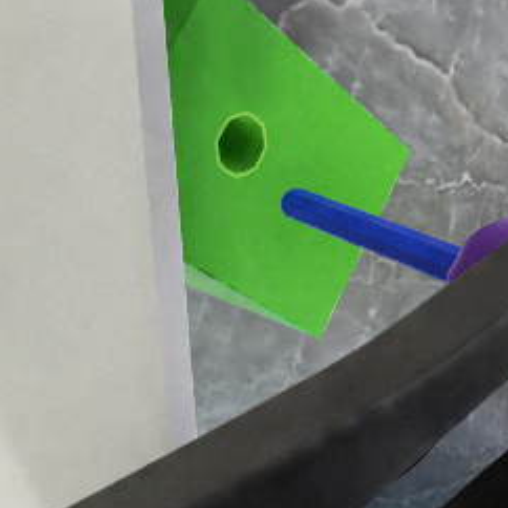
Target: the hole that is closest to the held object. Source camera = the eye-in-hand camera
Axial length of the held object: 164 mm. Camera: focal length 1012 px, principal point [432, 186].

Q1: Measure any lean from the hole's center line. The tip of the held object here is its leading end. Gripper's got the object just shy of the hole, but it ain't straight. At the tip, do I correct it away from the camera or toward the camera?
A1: Toward

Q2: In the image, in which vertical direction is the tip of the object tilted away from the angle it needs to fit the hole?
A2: Up

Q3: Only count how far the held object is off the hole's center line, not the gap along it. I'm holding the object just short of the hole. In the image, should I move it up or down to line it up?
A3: up

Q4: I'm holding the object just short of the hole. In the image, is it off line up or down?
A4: down

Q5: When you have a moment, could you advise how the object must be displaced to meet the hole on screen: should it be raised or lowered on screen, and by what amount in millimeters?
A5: Raised, 6.8 mm
